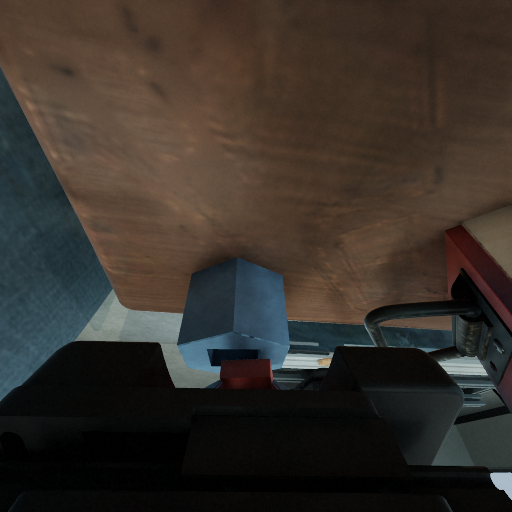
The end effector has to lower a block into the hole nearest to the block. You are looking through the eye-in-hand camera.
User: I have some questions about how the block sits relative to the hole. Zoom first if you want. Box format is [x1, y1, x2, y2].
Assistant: [180, 300, 320, 440]
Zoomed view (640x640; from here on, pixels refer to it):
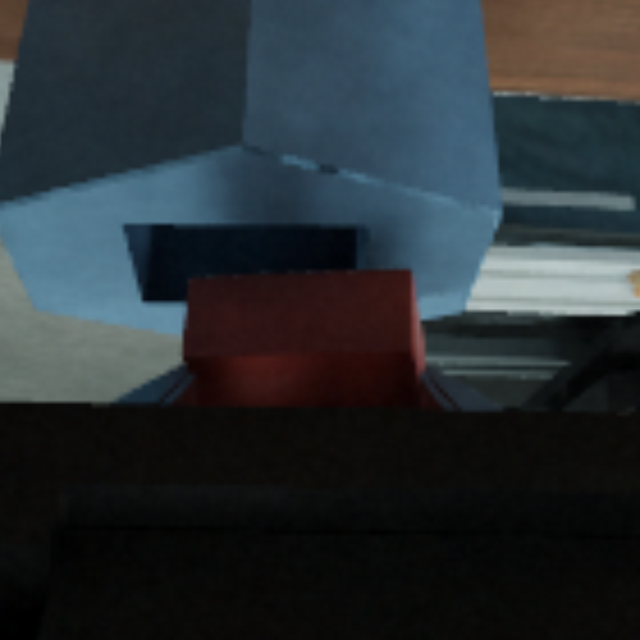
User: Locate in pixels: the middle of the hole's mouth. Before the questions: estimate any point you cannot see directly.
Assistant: (248, 267)
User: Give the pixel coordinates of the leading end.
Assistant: (313, 310)
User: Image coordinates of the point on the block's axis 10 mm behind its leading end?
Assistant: (310, 390)
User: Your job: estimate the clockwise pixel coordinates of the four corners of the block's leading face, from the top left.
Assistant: (187, 274), (412, 265), (425, 343), (227, 350)
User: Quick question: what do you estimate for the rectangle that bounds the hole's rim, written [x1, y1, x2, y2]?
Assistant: [121, 224, 370, 304]
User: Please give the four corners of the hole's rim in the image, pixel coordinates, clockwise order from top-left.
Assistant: (121, 224), (370, 226), (357, 304), (142, 303)
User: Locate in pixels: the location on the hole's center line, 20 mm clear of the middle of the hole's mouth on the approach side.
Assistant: (241, 430)
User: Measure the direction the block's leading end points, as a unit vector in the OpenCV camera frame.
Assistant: [0.01, -0.71, 0.71]
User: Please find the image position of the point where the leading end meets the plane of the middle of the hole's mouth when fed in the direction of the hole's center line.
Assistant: (313, 273)
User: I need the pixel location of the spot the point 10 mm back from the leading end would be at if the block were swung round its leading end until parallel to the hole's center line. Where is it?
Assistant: (312, 391)
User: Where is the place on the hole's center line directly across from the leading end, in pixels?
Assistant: (247, 304)
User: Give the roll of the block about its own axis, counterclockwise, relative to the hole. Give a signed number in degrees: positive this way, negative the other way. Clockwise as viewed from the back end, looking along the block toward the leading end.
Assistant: +9
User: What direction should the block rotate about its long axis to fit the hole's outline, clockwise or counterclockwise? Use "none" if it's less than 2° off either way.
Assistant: clockwise
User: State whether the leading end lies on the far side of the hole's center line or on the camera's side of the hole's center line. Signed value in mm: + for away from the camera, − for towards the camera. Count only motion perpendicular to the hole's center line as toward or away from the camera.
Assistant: +2
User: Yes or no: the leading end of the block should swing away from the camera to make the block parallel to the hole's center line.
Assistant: no
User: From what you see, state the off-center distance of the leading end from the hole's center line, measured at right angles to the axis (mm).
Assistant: 9 mm
